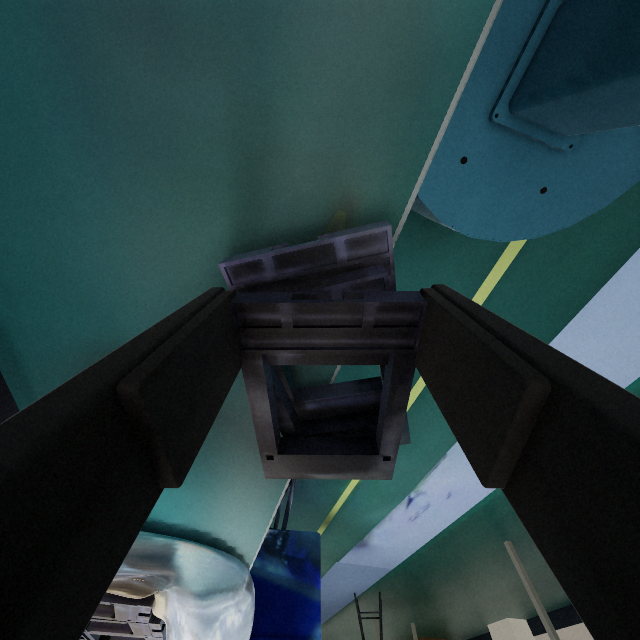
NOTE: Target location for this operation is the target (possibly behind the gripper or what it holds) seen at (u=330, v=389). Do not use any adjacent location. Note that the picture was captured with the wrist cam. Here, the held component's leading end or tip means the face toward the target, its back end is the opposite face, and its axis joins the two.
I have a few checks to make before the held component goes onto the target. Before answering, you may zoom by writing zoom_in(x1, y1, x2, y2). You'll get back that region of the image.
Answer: zoom_in(110, 210, 480, 580)
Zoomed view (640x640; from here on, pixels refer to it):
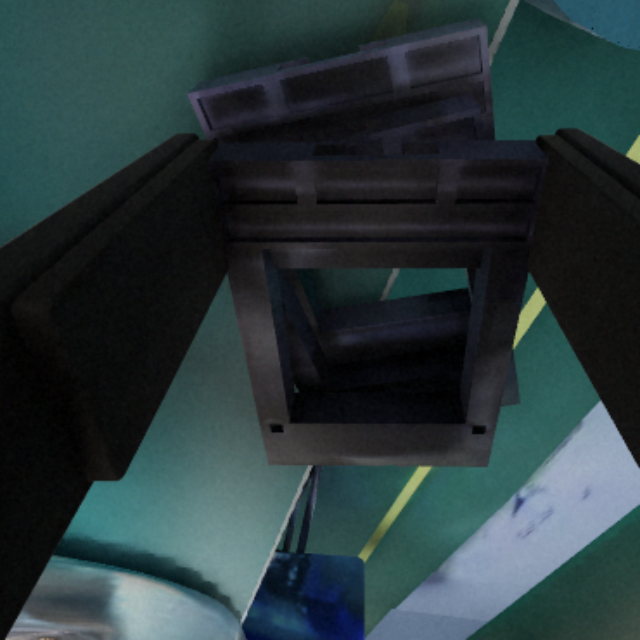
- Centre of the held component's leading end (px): [376, 318]
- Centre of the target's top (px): [380, 310]
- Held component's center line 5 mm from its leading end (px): [376, 337]
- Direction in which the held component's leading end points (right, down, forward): [0.02, -0.48, 0.88]
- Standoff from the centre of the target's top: 0.2 cm

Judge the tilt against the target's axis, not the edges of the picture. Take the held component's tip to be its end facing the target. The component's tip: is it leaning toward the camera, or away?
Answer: away

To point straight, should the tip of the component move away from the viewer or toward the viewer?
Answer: toward

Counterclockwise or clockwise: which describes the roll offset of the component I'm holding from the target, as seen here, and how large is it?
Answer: Clockwise, 14°.

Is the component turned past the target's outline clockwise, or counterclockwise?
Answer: clockwise
